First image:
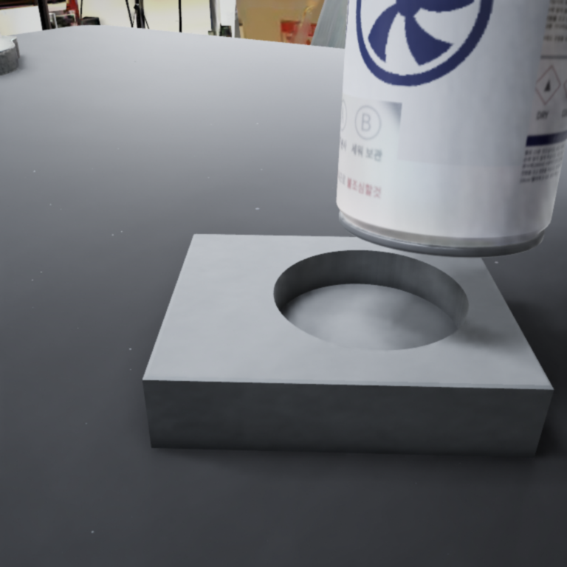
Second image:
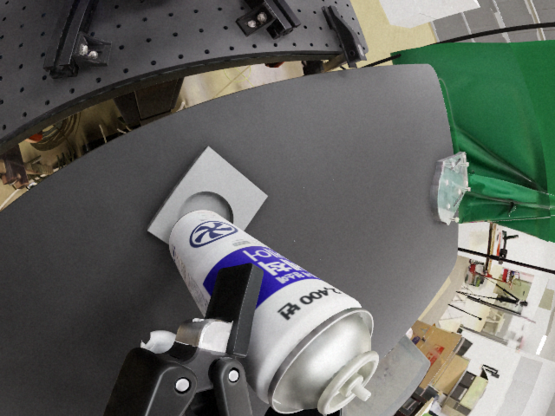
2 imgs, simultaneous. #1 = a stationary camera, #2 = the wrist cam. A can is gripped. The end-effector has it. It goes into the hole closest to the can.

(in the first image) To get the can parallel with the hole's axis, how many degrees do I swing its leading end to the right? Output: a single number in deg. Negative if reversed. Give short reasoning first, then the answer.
Leading end at (437, 225)
50 mm back along its center line: (459, 43)
If it were straight, that would be at (464, 46)
The difference has a component of 3.7 px to the left
At about 3.97 px/mm, that's 3.7 / 3.97 = 0.9 mm
Its tail end leans asin(0.9 / 50) = 1° that way, so its leading end points to the right
Answer: -1

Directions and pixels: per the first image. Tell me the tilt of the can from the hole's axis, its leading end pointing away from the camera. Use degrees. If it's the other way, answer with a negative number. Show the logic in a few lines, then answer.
If it were straight, the can would be seen about 66° from end-on
It's seen about 74° from end-on
Its tail end leans 74 - 66 = 8° further from the camera, so its leading end points nearer to the camera
Answer: -8

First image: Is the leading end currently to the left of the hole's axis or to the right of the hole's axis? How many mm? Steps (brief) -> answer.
Leading end at (437, 225), hole at (369, 293)
Gap along the axis ≈ 24.8 mm
Pushed straight in, it lands at (427, 297)
Its miss has a component of 57.4 px to the right
Scale that way ≈ 3.21 px/mm
Offset = 57.4 / 3.21 = 17.9 mm
Answer: 17.9 mm right
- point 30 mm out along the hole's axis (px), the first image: (377, 205)
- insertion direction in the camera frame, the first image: [-0.01, 0.87, 0.50]
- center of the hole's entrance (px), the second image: (205, 221)
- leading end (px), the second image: (199, 240)
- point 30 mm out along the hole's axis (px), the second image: (212, 226)
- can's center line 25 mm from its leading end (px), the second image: (207, 249)
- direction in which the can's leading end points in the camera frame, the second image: [-0.56, -0.21, 0.80]
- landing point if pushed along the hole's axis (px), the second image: (194, 234)
